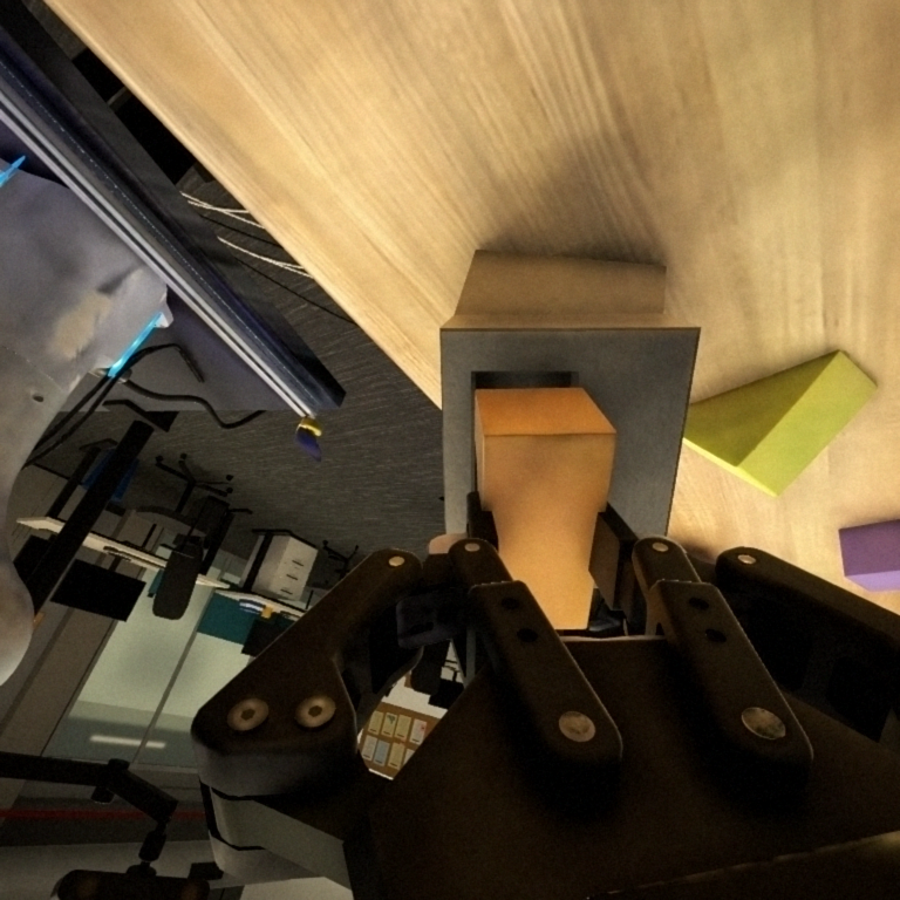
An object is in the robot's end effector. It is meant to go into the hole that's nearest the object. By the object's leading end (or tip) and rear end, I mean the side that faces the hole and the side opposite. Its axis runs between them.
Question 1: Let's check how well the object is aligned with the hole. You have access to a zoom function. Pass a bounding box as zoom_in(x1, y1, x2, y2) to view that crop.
zoom_in(310, 320, 610, 620)
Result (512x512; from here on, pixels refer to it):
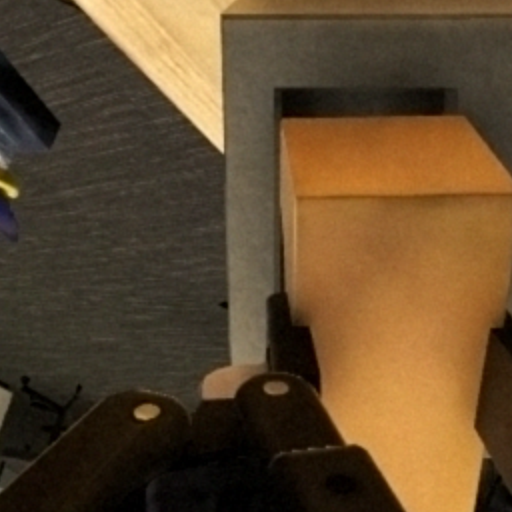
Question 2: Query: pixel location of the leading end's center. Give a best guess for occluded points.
(361, 274)
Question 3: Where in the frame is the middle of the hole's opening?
(358, 253)
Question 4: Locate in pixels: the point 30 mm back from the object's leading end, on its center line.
(384, 354)
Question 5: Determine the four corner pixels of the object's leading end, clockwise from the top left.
(279, 116), (463, 113), (429, 405), (276, 408)
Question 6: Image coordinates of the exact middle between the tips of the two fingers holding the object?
(378, 335)
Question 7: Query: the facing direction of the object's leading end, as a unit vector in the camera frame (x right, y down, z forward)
[-0.02, -0.45, 0.89]
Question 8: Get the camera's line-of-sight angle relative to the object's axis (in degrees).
32°
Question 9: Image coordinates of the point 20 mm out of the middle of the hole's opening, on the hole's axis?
(359, 291)
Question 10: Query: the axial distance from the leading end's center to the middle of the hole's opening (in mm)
7.0 mm
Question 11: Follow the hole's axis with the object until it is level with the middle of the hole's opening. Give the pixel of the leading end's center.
(360, 261)
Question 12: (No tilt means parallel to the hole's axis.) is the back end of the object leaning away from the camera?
yes
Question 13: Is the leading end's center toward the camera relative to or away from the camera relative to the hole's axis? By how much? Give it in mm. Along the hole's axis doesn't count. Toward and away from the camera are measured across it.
away, 2.1 mm
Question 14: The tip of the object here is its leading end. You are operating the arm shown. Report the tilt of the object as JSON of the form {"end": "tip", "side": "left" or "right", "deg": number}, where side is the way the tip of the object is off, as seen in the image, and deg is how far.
{"end": "tip", "side": "left", "deg": 7}
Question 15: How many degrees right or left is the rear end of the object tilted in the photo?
7° right.
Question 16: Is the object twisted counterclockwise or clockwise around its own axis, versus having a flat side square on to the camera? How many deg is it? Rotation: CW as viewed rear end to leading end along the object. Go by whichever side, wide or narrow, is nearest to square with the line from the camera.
clockwise, 17°
